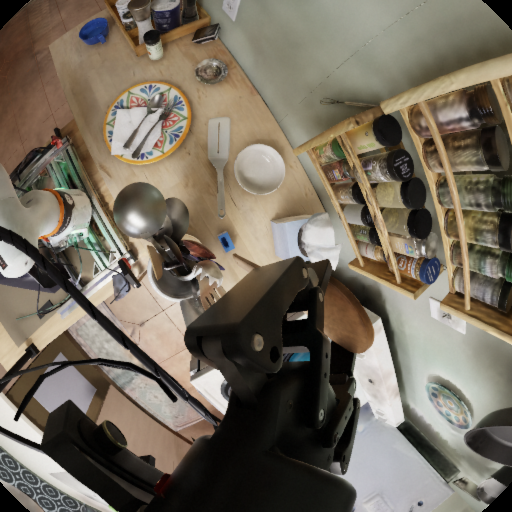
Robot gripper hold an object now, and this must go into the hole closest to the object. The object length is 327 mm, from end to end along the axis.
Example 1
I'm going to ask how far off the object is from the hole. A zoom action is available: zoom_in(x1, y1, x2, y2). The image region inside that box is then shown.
zoom_in(190, 200, 290, 300)
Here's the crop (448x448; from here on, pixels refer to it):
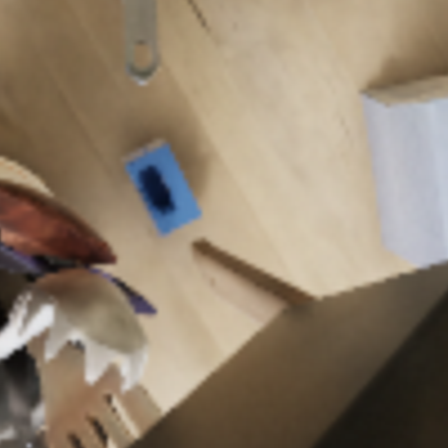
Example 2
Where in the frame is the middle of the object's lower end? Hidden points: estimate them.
[207, 266]
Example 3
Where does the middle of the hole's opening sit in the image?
[157, 190]
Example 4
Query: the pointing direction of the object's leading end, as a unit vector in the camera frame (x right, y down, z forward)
[-0.32, -0.12, 0.94]
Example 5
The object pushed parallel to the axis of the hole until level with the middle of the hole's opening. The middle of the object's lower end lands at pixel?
[156, 188]
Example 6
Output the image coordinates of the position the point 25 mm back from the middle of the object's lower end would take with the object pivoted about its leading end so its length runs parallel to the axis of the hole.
[216, 280]
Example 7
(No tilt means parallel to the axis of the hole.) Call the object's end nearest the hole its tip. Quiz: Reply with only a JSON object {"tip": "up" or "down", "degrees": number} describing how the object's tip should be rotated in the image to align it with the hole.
{"tip": "up", "degrees": 4}
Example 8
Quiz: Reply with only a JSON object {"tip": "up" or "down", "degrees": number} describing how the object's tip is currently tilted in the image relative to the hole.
{"tip": "down", "degrees": 4}
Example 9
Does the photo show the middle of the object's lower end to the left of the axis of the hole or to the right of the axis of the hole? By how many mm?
Can't tell exactly from this view: probably between 8.0 mm left and 4.0 mm right. I'd look again from closer, or from another side.
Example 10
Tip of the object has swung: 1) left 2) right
1
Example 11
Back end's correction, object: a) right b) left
b
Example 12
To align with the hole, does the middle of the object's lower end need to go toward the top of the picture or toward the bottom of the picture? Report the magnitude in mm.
Hard to tell from this view: somewhere between 7.0 mm up and 5.0 mm down. I'd look again from closer, or from another side.
